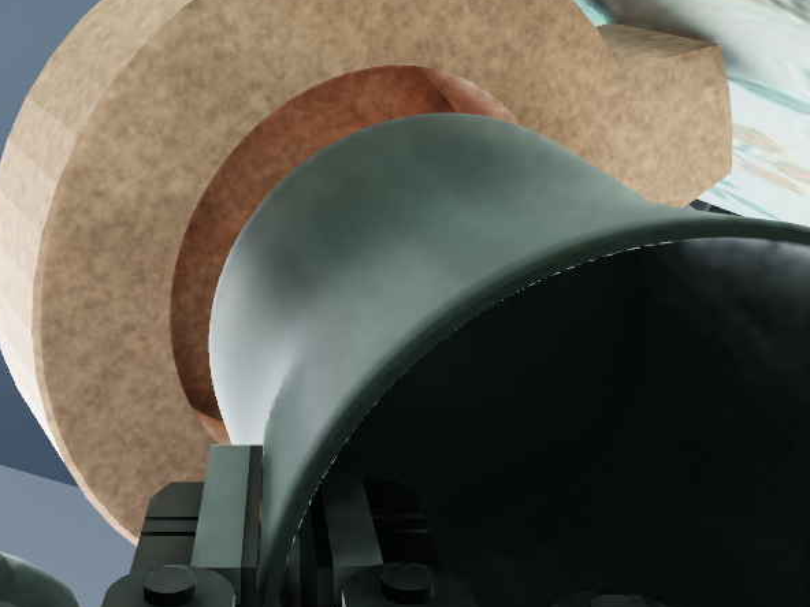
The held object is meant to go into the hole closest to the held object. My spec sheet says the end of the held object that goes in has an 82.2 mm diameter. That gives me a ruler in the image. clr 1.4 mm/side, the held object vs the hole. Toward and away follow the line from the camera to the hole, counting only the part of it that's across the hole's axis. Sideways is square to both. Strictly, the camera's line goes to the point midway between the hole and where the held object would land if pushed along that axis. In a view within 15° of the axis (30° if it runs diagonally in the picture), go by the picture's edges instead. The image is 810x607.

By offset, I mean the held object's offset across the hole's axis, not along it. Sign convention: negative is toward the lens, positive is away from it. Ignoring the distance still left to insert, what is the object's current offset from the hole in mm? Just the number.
5.5
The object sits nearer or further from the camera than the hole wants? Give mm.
Further, 5.5 mm.
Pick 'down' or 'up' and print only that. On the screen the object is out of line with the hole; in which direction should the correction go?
up
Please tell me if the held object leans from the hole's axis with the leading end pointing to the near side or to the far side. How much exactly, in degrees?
16° to the far side
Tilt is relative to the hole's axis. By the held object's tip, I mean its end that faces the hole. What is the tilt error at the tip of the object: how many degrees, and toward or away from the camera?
16° away from the camera
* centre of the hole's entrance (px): (377, 285)
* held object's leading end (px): (429, 332)
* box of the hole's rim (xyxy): [169, 65, 554, 485]
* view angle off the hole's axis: 37°
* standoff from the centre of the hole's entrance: 13.9 mm
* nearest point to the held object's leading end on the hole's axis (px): (415, 310)
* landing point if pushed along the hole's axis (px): (390, 306)
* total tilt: 18°
